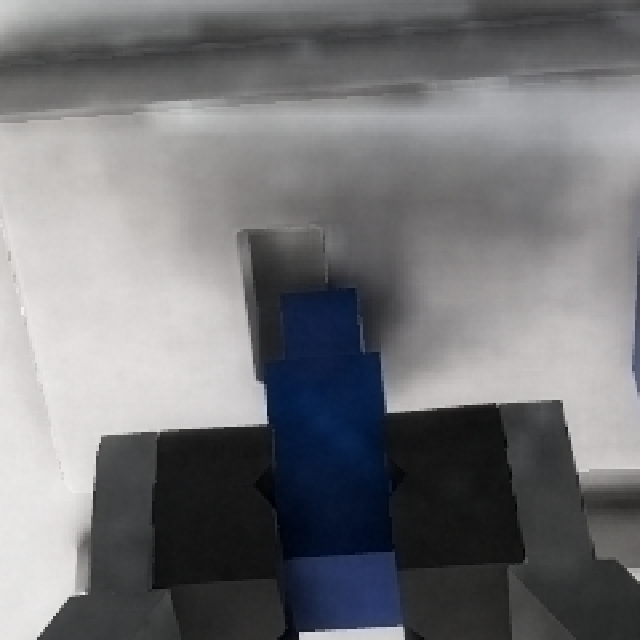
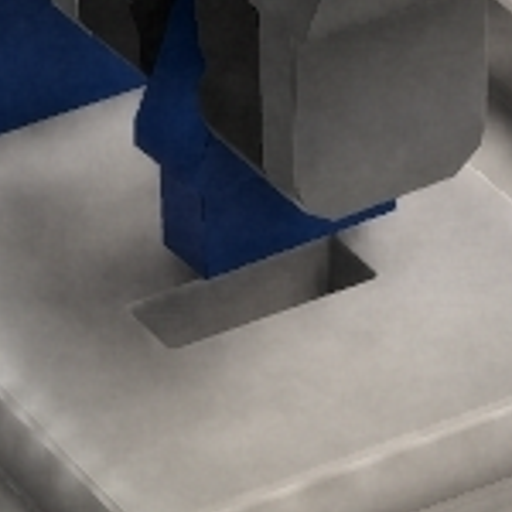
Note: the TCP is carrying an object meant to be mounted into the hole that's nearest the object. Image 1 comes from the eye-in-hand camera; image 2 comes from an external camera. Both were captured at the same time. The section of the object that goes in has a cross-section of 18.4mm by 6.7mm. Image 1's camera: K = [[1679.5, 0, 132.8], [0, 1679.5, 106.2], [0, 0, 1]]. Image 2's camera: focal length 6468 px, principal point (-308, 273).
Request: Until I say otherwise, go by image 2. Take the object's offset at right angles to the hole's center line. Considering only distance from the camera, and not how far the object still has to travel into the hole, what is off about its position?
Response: It is too far from the camera

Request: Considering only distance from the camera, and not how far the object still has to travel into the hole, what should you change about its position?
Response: Move it closer to the camera

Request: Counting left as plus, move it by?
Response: 2.5 mm

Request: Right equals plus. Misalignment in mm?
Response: 2.5 mm

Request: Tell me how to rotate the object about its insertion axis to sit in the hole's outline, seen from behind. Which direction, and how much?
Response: Clockwise, 2 degrees
